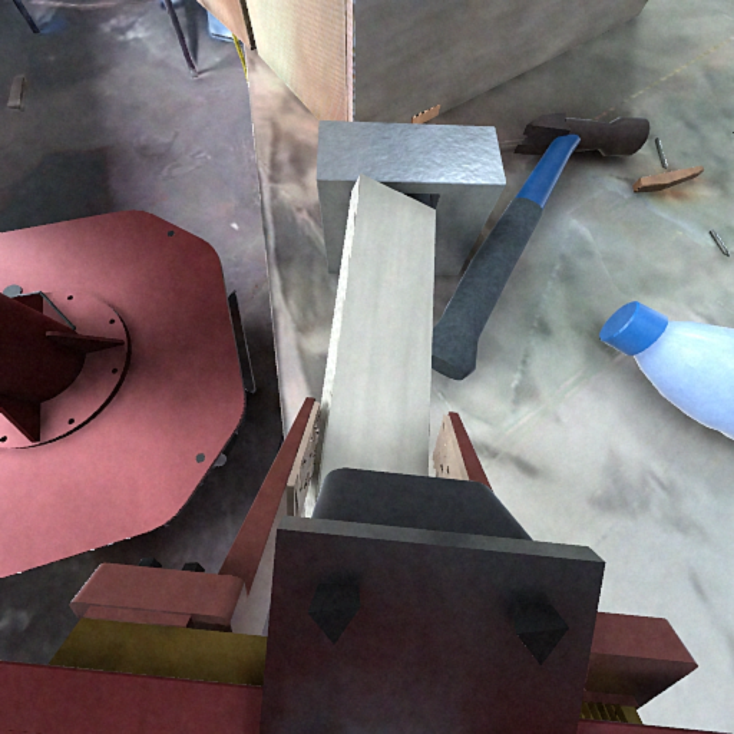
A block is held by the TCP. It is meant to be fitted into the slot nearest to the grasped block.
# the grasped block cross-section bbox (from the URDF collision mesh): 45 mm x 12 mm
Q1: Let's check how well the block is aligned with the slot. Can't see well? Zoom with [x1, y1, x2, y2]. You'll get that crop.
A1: [240, 100, 640, 500]
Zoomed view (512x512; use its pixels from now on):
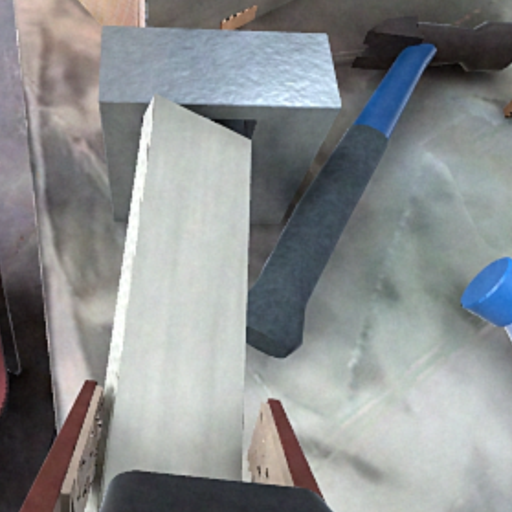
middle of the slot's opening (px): [196, 133]
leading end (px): [198, 127]
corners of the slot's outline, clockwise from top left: [140, 116], [257, 119], [248, 148], [140, 146]
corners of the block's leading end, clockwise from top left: [155, 92], [252, 139], [236, 158], [143, 115]
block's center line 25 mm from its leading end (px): [194, 176]
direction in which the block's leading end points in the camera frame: [0.09, -0.94, 0.32]
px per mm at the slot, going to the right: 2.3
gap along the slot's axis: 2.6 mm
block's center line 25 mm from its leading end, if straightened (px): [201, 177]
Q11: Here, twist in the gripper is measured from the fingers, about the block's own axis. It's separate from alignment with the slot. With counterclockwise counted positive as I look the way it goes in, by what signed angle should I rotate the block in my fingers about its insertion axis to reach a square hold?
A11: 23°
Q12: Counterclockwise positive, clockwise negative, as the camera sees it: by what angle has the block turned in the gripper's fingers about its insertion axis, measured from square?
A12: -23°
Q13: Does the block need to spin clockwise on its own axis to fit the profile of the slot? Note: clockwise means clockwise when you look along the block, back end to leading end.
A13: no
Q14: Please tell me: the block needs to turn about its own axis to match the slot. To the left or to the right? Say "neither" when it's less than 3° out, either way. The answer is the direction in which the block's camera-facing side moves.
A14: left
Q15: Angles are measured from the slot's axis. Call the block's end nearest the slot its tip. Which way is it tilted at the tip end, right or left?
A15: right
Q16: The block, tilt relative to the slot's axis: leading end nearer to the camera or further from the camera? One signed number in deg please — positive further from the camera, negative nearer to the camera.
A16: 1
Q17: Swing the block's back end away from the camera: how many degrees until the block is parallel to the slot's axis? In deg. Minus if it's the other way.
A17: 1
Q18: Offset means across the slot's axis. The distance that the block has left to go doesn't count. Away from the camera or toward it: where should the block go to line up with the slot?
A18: Away from it
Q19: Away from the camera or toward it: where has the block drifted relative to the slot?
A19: Toward it
